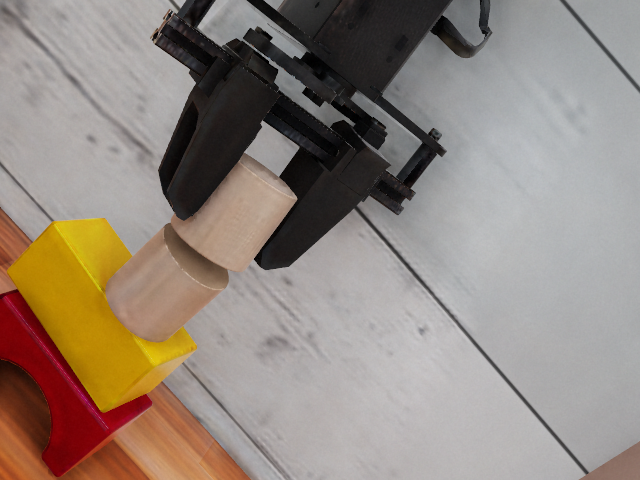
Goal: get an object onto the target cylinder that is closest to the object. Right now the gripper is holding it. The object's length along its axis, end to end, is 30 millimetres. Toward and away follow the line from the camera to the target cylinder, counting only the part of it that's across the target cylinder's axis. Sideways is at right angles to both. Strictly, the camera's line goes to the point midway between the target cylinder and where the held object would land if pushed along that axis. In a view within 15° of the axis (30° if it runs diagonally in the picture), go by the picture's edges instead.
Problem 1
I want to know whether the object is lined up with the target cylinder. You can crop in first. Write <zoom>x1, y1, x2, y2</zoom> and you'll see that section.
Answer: <zoom>130, 150, 310, 330</zoom>
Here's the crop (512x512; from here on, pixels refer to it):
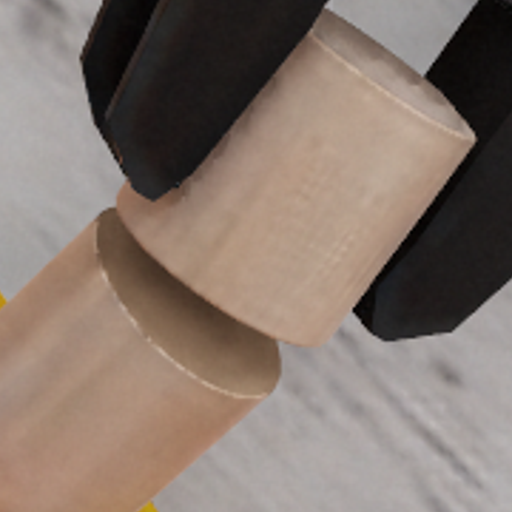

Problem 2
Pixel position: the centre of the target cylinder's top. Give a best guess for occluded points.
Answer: (191, 298)

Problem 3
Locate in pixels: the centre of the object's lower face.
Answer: (221, 271)

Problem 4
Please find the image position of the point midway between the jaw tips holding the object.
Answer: (248, 223)

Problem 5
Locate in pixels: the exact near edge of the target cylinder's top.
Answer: (148, 338)

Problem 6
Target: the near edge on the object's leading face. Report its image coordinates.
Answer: (191, 292)

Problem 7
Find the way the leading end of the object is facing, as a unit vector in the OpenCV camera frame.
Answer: [-0.60, 0.79, 0.16]

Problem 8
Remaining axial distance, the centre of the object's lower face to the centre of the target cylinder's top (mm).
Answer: 5.2 mm

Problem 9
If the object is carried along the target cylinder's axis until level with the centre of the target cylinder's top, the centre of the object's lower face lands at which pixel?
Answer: (190, 299)

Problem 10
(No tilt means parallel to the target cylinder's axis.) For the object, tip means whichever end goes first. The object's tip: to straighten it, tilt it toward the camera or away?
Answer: Away, by 10°.

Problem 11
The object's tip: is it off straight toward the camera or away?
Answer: Toward, by 10°.
